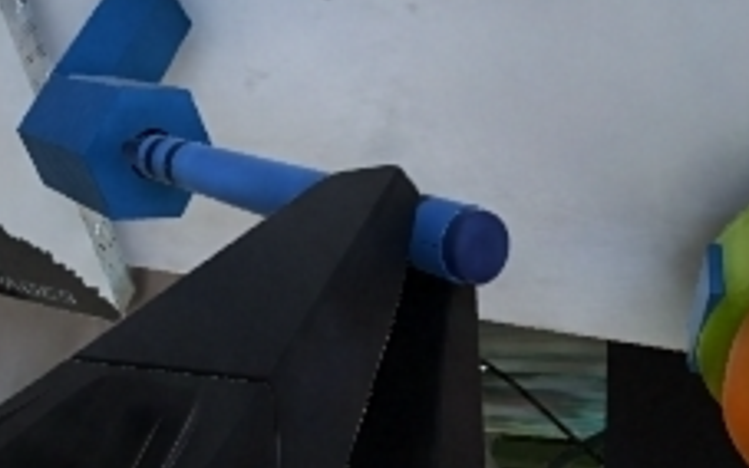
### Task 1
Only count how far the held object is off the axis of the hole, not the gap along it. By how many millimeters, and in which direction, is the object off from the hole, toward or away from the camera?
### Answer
6 mm toward the camera
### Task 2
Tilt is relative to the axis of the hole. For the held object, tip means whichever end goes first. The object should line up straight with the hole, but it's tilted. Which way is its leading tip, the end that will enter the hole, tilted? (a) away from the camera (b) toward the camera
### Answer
a
